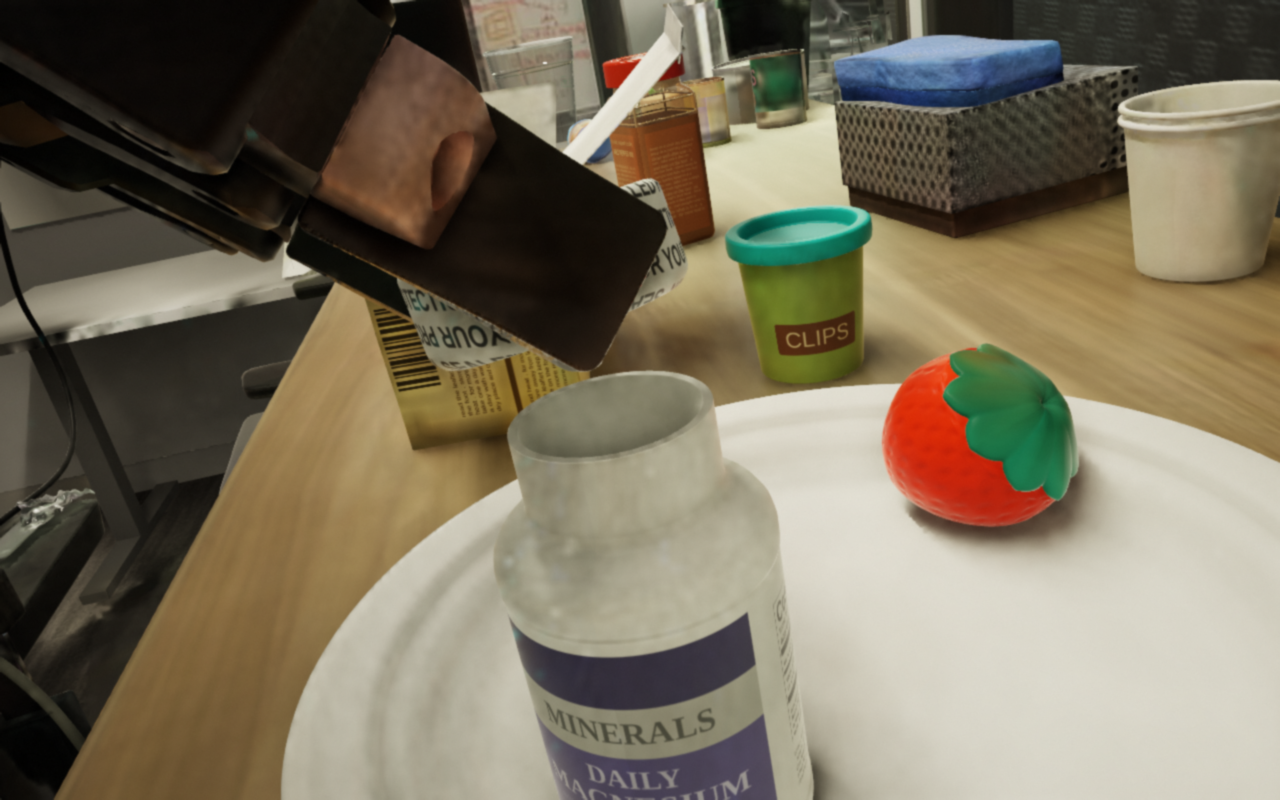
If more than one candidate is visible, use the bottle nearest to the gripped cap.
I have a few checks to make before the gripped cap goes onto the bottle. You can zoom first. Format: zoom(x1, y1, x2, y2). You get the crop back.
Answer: zoom(370, 90, 800, 520)
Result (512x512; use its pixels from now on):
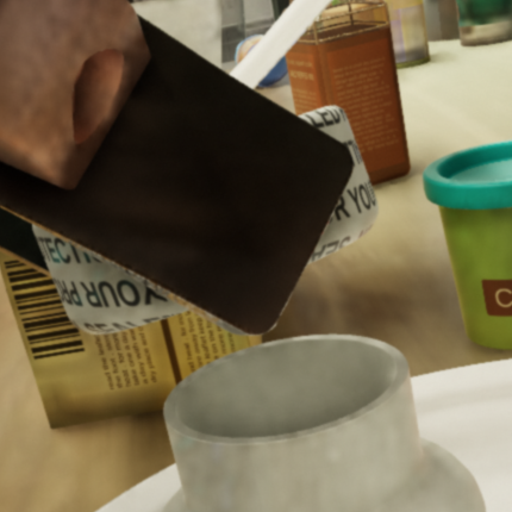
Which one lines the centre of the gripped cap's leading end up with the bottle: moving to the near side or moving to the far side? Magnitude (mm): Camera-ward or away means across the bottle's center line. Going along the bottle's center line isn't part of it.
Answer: far side, 1.2 mm
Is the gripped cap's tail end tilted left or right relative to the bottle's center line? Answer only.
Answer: left
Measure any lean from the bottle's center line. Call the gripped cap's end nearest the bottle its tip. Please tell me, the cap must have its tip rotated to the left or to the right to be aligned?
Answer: To the left.
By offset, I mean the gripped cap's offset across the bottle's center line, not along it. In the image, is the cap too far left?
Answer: Yes
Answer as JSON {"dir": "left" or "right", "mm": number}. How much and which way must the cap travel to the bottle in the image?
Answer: {"dir": "right", "mm": 3.8}
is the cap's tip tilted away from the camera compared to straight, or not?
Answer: no
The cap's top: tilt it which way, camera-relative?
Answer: Toward the camera.
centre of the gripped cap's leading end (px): (231, 279)
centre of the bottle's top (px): (284, 383)
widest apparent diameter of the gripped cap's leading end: 322 px
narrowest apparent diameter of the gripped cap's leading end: 29 px
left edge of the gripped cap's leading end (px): (81, 335)
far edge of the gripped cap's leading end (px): (235, 264)
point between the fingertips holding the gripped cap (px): (247, 258)
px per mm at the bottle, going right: 7.8
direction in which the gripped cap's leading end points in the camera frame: [0.34, 0.92, 0.19]
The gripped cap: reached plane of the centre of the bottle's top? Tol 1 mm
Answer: no
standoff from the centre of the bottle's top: 15.5 mm
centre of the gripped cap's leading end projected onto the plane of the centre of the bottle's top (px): (256, 393)
